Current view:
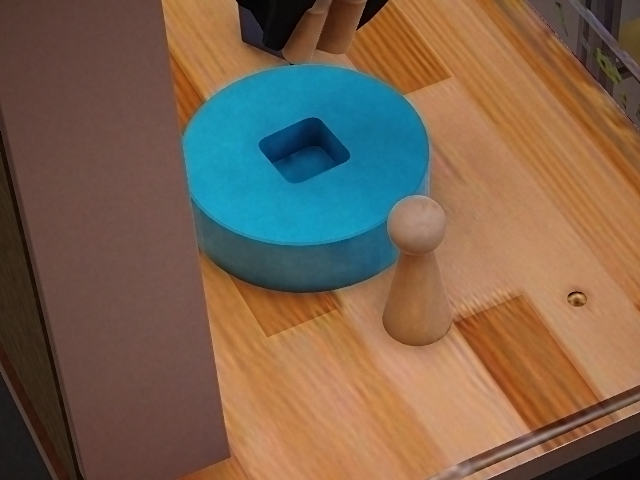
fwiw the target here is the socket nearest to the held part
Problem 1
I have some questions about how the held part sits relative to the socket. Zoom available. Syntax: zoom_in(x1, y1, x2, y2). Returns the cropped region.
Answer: zoom_in(180, 0, 520, 340)
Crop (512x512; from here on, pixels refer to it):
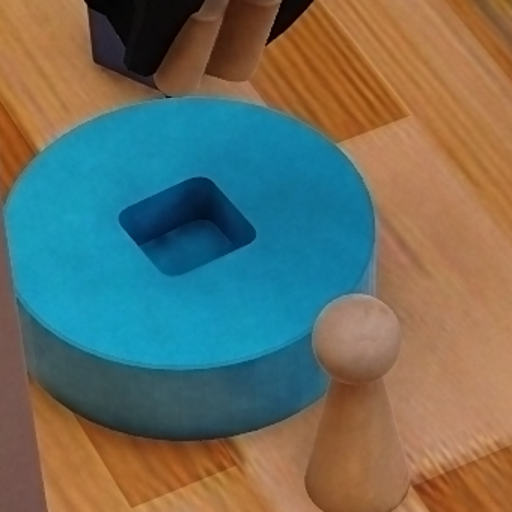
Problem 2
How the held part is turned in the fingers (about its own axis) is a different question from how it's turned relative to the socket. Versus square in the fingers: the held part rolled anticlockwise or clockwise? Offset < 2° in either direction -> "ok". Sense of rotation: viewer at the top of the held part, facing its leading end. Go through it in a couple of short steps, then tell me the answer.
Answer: Across its leading end, its midline runs from [154, 12] to [215, 90]
Square in the fingers, that would run from [155, 12] to [214, 90]
So it's rolled about 1° anticlockwise
Answer: ok
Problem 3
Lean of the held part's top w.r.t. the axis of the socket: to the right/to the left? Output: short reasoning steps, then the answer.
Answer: Leading end at [184, 51]
10 mm back along its center line: [195, 19]
If it were straight, that would be at [182, 18]
The difference has a component of 12.8 px to the right
At about 4.4 px/mm, that's 12.8 / 4.4 = 2.9 mm
Its top leans asin(2.9 / 10) = 17° that way, so its leading end points to the left
Answer: Right
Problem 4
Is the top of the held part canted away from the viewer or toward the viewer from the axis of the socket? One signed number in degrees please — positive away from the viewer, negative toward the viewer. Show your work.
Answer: Leading end at [184, 51]
10 mm back along its center line: [195, 19]
If it were straight, that would be at [182, 18]
The difference has a component of 0.5 px toward the viewer
At about 2.97 px/mm, that's 0.5 / 2.97 = 0.2 mm
Its top leans asin(0.2 / 10) = 1° that way, so its leading end points away from the viewer
Answer: -1
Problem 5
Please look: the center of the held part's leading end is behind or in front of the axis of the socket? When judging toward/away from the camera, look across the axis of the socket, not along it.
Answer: Behind
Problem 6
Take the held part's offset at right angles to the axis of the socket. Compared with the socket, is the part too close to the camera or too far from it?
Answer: Too far
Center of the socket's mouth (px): [186, 225]
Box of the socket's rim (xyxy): [111, 171, 262, 282]
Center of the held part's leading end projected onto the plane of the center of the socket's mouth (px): [194, 210]
